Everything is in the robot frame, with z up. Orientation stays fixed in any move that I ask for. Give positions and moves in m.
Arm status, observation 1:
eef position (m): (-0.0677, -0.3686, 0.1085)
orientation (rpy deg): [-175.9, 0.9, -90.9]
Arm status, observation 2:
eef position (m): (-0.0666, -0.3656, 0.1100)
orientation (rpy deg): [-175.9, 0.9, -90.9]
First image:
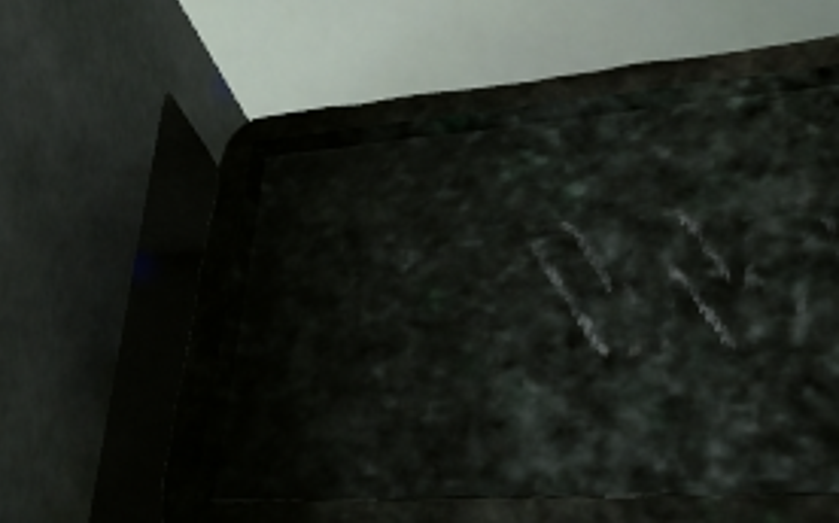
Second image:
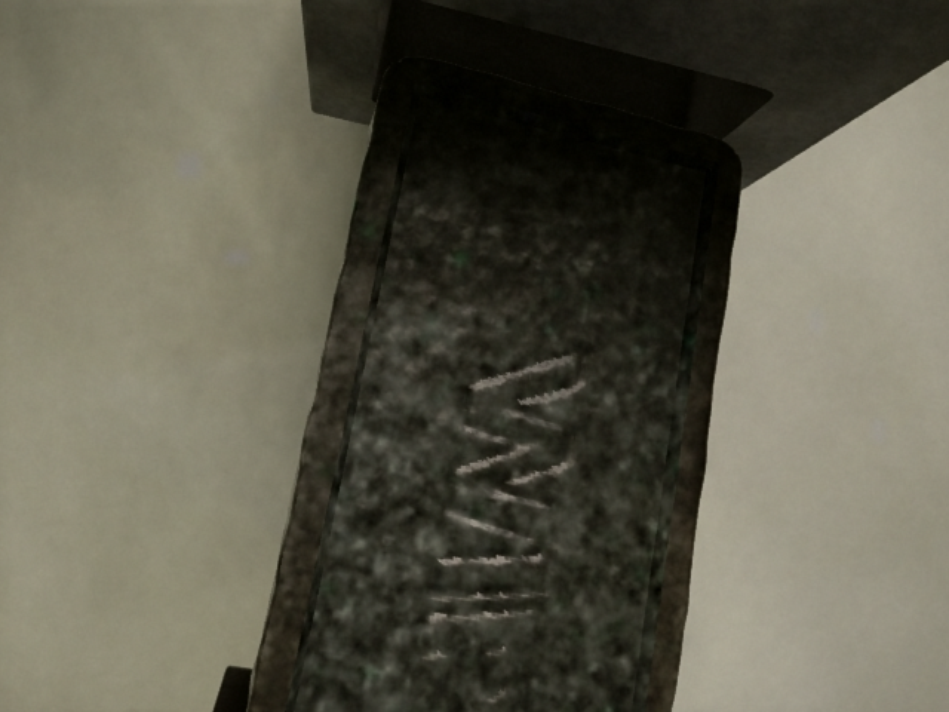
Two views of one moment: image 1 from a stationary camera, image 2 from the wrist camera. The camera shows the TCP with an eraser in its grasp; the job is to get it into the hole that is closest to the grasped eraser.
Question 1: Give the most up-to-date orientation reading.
[-175.9, 0.9, -90.9]
